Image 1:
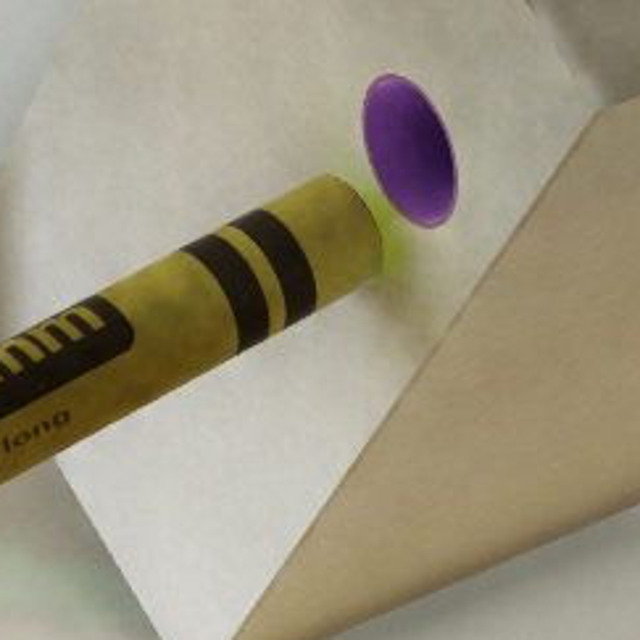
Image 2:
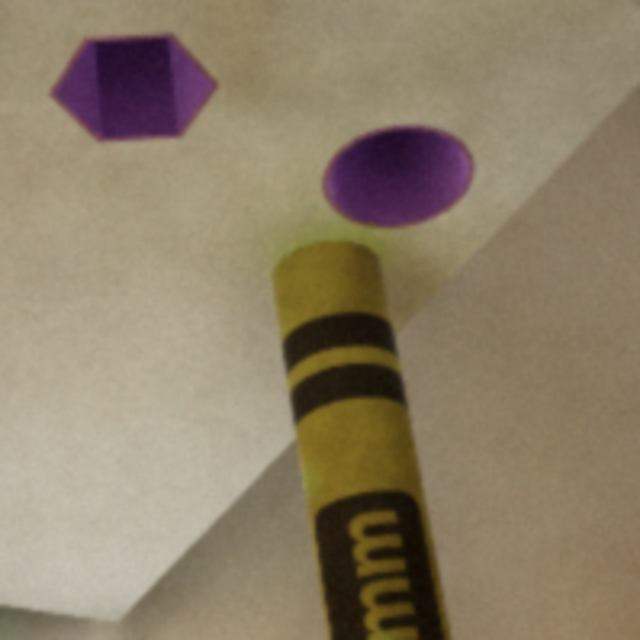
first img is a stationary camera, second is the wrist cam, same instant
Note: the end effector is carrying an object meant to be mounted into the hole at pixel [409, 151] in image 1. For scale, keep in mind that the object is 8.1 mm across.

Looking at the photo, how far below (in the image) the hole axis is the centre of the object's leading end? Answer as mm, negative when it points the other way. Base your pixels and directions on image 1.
3.3

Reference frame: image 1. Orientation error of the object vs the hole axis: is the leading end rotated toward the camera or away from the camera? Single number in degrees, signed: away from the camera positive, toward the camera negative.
-3

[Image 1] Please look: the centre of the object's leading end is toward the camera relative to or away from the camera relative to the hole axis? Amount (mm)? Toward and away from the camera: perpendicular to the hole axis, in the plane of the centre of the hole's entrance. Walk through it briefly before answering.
Image 1: leading end at (350, 225), hole at (409, 151)
Image 2: leading end at (325, 267), hole at (398, 178)
Let g be the gap along the axis, d the offset away from image 1's camera, and s the offset downward in image 1
s ≈ 3.3 mm
In image 1 it looks 5.5 mm out along the axis: 0.85 g + 0.53 d = 5.5
In image 2 it looks -6.4 mm across the axis (right is positive): -0.88 d + 0.48 s = -6.4
Solving: g = 0.8 mm, d = 9.1 mm
Answer: away, 9.1 mm
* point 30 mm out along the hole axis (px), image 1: (29, 290)
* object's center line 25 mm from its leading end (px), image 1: (53, 385)
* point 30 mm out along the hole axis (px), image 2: (467, 554)
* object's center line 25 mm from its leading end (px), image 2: (380, 587)
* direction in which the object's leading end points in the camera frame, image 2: [-0.18, -0.91, 0.38]
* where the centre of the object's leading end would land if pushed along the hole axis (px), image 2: (324, 258)
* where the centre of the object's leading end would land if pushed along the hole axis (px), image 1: (360, 221)

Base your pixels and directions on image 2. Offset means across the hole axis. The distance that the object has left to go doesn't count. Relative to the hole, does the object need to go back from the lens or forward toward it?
Forward toward the lens, 7.4 mm.

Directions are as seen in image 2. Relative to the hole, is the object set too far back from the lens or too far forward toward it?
Too far back from the lens, 7.4 mm.

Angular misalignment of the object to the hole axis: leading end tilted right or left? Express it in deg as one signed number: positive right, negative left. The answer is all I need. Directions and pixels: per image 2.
-1
